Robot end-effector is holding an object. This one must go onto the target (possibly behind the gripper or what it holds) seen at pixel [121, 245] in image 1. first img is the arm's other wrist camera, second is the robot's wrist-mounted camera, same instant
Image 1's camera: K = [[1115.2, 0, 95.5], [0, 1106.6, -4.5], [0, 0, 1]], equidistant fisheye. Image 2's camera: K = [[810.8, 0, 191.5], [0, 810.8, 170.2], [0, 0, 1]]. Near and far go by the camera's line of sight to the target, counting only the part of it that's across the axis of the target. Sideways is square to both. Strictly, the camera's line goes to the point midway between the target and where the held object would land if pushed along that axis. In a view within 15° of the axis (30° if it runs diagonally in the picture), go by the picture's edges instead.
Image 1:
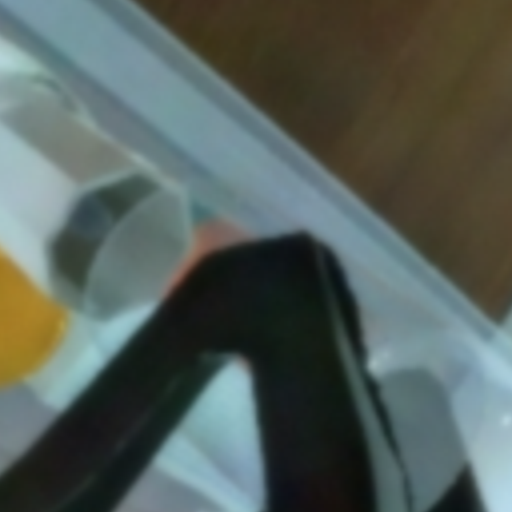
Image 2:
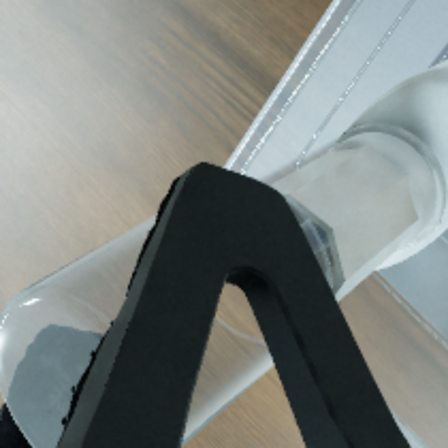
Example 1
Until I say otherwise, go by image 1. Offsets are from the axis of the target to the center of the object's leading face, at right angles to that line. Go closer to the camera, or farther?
Closer.
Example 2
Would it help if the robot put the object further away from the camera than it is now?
No
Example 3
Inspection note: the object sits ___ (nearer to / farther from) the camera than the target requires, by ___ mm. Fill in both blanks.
Farther from, 3.3 mm
